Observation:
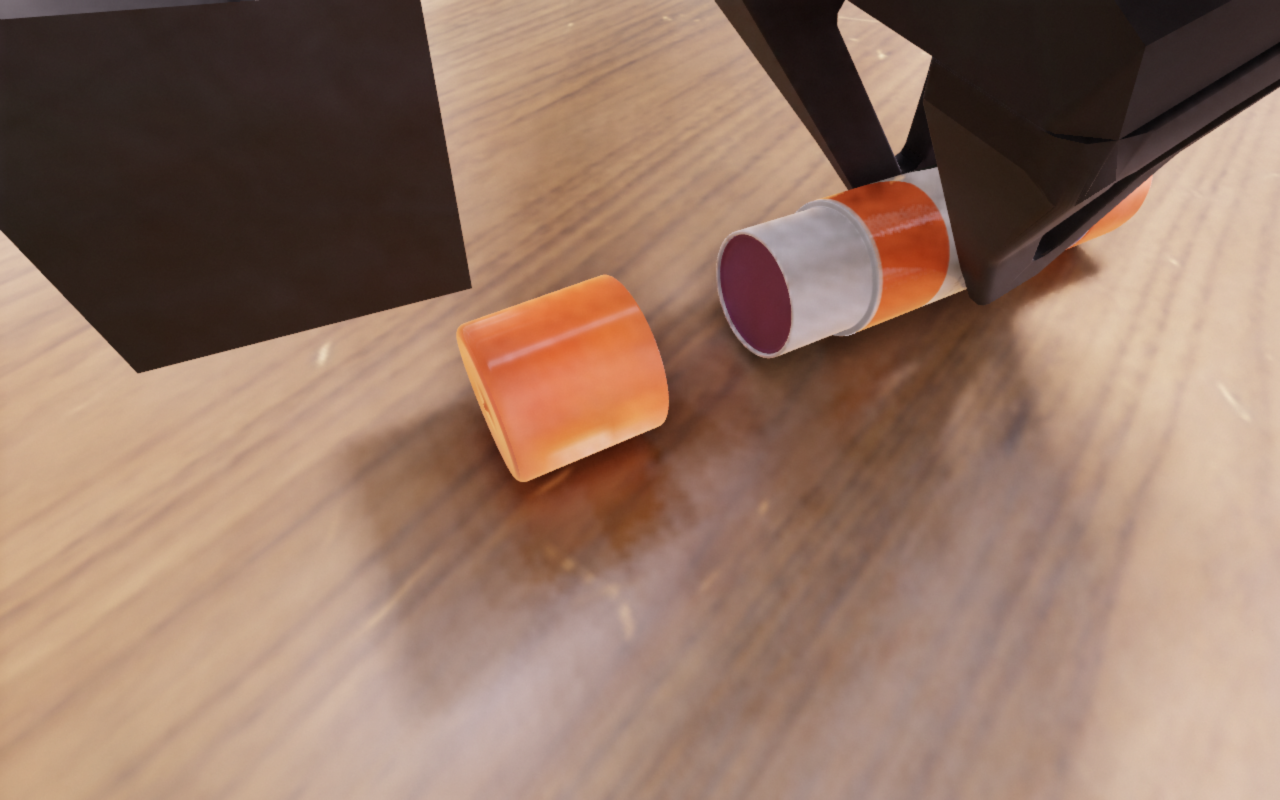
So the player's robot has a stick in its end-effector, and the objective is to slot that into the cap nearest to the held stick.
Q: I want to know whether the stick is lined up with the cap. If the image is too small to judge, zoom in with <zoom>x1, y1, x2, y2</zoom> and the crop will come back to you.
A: <zoom>480, 100, 980, 600</zoom>
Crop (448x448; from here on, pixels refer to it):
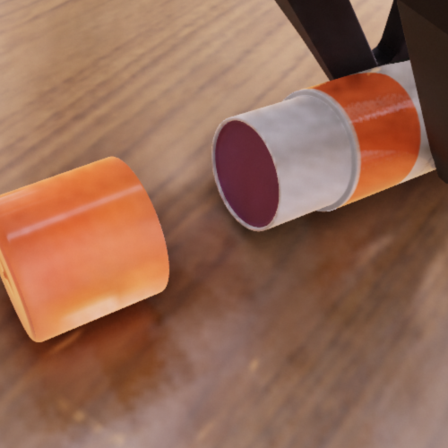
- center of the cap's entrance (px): (133, 226)
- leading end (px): (242, 176)
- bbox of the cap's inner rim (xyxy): [103, 161, 166, 287]
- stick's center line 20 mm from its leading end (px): (318, 149)
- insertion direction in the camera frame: [-0.88, 0.36, -0.31]
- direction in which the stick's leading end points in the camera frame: [-0.89, 0.34, -0.31]
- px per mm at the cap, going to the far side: 1.7
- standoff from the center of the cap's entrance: 26.7 mm
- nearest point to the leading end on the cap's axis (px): (247, 182)
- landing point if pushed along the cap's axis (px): (129, 219)
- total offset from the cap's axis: 1.7 mm
